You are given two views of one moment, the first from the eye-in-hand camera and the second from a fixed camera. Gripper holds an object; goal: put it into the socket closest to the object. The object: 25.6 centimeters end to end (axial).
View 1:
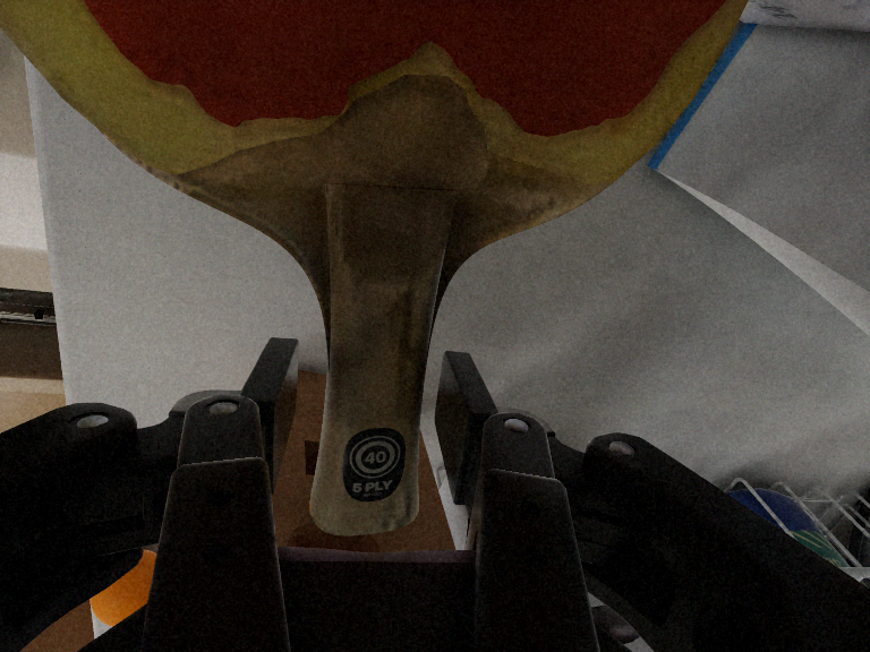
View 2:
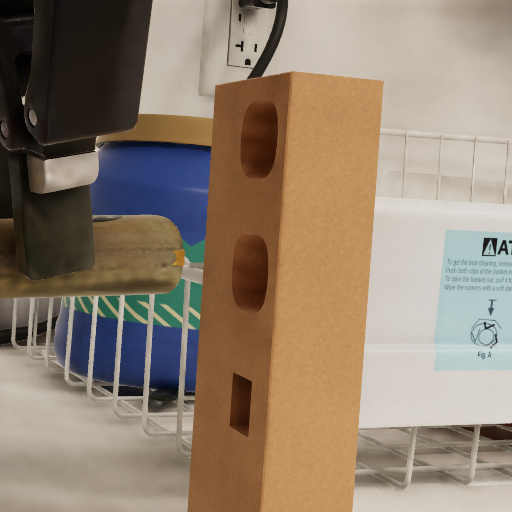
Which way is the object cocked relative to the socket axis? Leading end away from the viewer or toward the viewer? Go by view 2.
away
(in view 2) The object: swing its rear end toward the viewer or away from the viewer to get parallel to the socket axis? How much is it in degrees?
away, 15°
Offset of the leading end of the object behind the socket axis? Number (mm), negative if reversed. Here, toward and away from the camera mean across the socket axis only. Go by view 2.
-2.5
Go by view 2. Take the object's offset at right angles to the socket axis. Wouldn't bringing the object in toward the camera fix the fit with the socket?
No
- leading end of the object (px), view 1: (364, 504)
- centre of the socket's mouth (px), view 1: (335, 556)
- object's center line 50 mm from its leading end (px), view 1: (379, 373)
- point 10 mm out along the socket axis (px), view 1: (345, 538)
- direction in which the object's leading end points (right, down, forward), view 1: [-0.15, 0.87, 0.48]
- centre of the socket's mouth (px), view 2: (249, 272)
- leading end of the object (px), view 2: (157, 254)
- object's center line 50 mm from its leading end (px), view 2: (18, 258)
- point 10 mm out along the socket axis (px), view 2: (221, 271)
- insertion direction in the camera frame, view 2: [0.93, 0.04, 0.36]
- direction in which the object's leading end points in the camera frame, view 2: [0.81, -0.03, 0.59]
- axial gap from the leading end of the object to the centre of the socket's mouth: 33.6 mm
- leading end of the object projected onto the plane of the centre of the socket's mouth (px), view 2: (252, 258)
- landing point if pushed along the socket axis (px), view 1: (330, 569)
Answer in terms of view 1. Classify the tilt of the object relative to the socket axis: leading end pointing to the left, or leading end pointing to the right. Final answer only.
right
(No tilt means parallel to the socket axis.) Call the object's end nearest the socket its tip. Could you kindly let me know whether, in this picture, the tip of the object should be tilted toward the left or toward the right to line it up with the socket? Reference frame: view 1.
The tip should be tilted toward the left.
